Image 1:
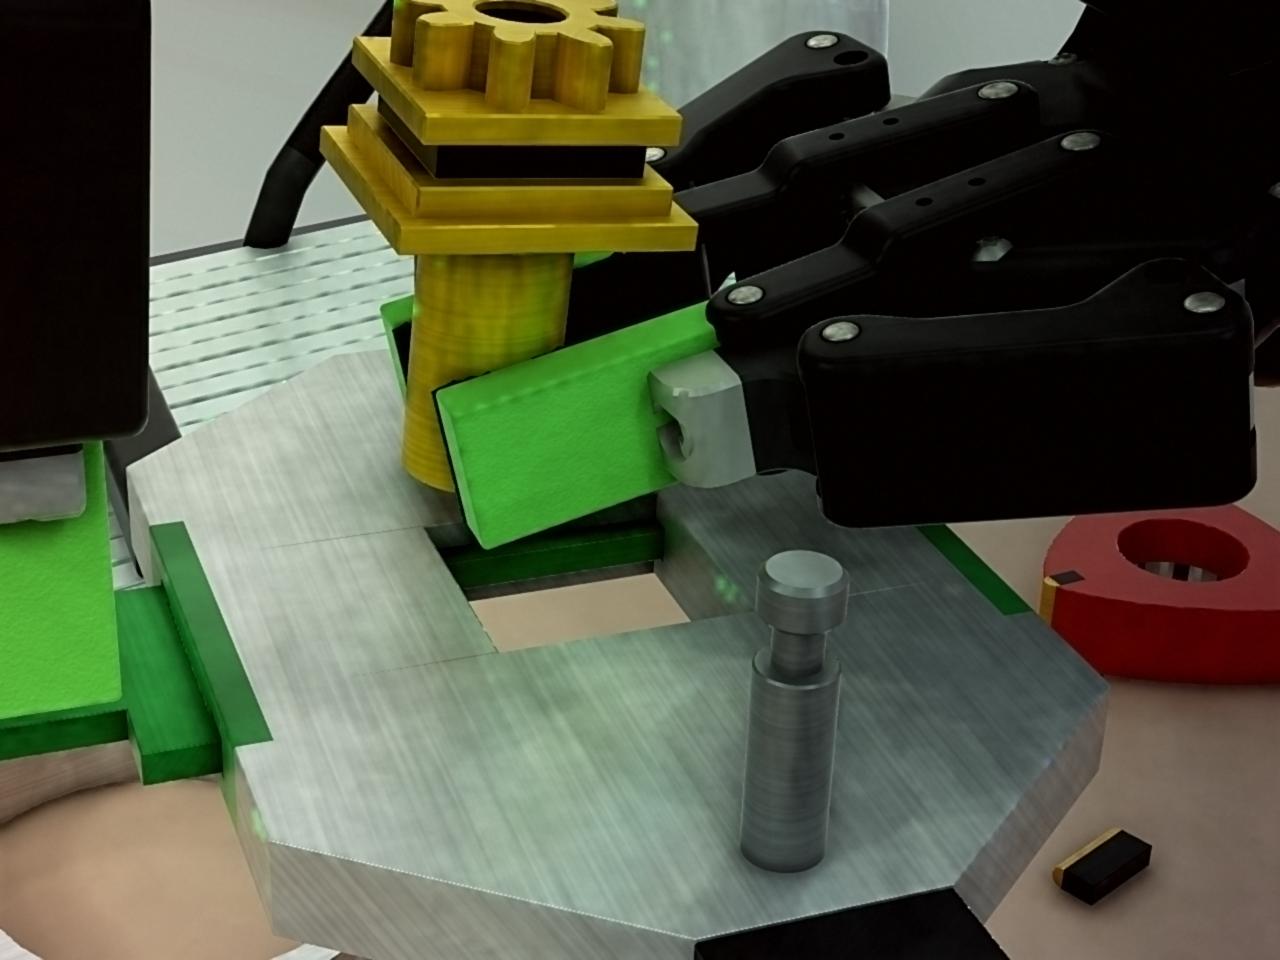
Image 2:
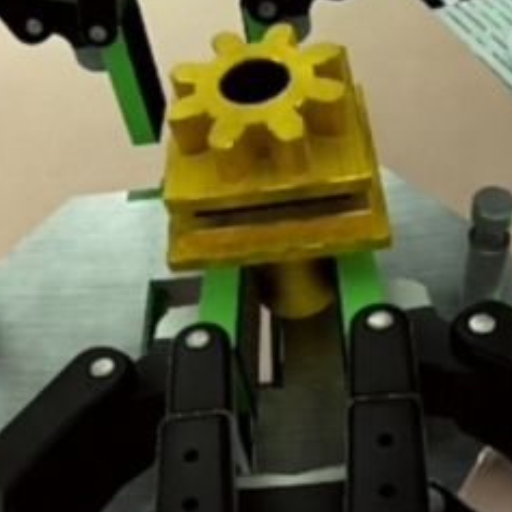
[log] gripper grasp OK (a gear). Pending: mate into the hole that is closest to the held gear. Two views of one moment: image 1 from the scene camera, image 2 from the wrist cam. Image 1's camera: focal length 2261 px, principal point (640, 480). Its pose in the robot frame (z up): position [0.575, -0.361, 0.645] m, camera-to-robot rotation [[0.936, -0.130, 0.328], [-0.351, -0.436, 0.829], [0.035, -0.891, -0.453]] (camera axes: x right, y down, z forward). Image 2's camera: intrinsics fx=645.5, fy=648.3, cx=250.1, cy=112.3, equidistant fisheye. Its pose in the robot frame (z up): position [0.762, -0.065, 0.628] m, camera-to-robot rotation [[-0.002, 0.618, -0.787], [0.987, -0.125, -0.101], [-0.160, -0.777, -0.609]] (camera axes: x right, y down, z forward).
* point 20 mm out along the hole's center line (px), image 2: (193, 285)
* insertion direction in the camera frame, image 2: [0.16, 0.78, 0.61]
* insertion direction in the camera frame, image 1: [-0.04, 0.89, 0.45]
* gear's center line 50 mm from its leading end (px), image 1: (508, 138)
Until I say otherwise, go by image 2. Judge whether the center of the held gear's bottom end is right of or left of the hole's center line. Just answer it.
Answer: right
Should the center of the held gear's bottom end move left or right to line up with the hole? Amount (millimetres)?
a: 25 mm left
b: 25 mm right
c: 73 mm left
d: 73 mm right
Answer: a
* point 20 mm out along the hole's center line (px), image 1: (587, 440)
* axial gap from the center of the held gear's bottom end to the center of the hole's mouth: 6 mm
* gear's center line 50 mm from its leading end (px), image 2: (268, 148)
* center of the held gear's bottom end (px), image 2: (296, 280)
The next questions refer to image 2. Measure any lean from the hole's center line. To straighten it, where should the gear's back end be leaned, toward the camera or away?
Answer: It should be leaned away from the camera.
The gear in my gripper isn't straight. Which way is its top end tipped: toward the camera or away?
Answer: Toward the camera.
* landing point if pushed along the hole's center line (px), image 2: (299, 295)
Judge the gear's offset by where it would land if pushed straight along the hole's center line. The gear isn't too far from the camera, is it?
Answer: Yes, it is.
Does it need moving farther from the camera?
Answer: No.
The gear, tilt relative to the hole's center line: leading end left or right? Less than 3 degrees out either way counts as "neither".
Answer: neither
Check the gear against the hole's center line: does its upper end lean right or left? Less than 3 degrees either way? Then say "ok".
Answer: ok
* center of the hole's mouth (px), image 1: (583, 567)
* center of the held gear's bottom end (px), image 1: (475, 464)
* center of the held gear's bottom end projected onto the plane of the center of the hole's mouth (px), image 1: (475, 502)
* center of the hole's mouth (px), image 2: (210, 331)
